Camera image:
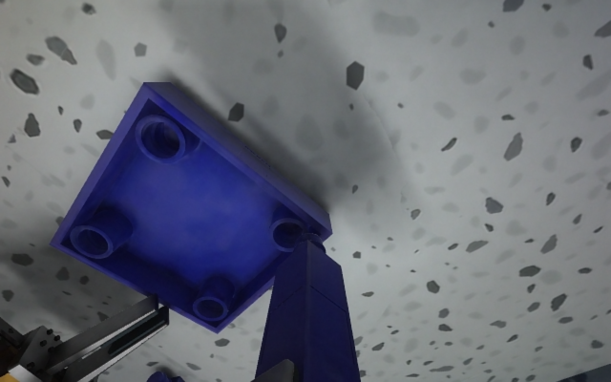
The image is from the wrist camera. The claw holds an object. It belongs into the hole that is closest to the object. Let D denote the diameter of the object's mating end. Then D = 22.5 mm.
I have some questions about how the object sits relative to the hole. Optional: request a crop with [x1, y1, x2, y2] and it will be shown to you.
[230, 200, 380, 350]
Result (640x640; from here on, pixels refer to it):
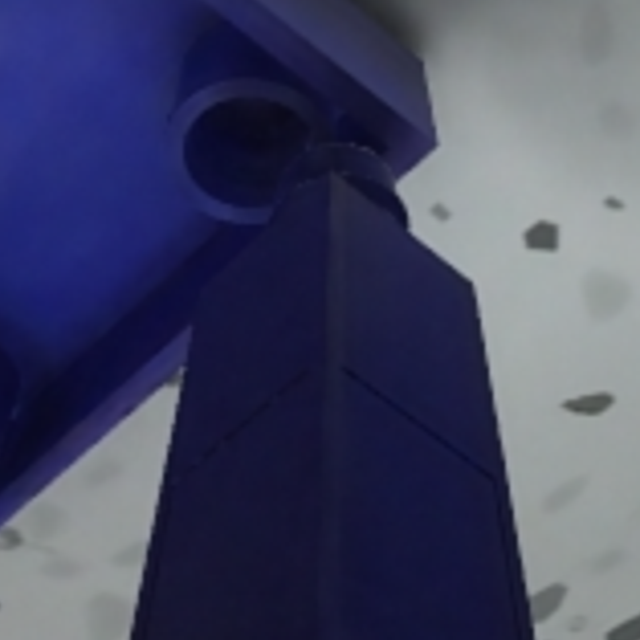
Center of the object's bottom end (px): (338, 190)
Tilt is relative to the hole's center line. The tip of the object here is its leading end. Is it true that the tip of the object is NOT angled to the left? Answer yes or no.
yes
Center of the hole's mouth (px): (249, 153)
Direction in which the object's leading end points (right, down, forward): [0.02, -0.37, 0.93]
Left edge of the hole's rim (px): (182, 151)
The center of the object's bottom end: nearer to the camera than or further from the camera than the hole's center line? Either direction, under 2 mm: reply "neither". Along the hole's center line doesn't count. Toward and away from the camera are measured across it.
neither
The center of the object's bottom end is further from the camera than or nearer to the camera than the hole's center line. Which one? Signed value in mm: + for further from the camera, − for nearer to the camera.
-1.2
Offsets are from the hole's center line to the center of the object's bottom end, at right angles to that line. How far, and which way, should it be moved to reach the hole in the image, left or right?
16.3 mm left
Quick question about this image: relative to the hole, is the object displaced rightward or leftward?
It's displaced rightward.
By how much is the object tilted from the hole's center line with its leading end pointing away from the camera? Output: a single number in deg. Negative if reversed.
2
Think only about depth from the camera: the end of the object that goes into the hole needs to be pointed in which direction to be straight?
Toward the camera
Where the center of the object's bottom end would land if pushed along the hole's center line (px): (337, 151)
